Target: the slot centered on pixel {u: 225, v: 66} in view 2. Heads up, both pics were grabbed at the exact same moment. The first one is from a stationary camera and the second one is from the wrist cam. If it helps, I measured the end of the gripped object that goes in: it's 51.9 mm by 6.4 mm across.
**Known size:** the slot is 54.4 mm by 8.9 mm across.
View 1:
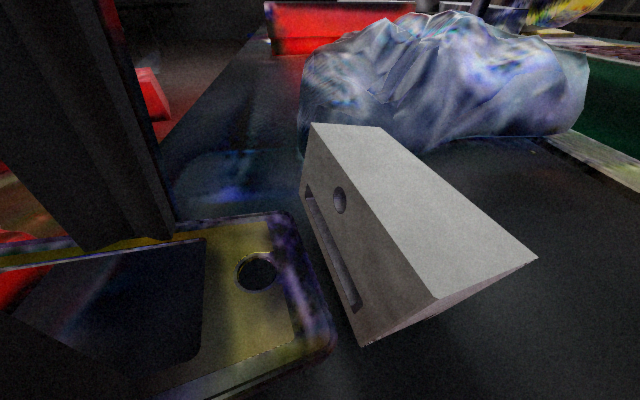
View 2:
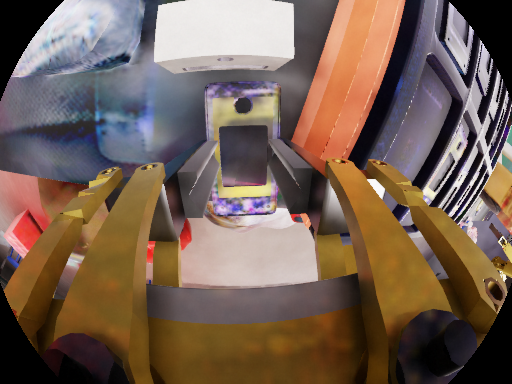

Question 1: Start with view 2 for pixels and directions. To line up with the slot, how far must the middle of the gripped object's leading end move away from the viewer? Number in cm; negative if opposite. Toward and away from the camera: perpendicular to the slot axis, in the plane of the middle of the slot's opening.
0.23
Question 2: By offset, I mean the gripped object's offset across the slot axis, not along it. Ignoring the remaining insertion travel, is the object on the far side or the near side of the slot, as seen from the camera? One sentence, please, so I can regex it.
It is on the near side.
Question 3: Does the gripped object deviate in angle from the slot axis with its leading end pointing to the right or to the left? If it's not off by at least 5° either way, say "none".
none
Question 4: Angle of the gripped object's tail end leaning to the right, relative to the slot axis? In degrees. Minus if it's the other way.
1
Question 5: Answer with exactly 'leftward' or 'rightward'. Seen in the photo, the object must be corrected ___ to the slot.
leftward
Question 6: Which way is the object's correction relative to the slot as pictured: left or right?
Left
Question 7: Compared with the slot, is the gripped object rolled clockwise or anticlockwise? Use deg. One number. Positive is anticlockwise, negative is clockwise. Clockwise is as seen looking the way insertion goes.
5
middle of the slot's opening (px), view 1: [326, 235]
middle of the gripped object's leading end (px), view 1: [308, 263]
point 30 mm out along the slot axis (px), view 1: [250, 249]
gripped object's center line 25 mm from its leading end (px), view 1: [229, 283]
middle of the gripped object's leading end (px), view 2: [242, 81]
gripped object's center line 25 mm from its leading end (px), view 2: [243, 116]
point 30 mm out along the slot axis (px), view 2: [225, 107]
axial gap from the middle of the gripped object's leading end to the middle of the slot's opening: 1.18 cm
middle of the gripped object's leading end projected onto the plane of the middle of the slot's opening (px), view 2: [242, 65]
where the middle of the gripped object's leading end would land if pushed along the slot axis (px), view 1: [339, 256]
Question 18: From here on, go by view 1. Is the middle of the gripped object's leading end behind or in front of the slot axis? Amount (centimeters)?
in front, 0.83 cm
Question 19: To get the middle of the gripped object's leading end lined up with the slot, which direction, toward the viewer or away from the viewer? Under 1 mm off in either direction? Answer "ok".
away
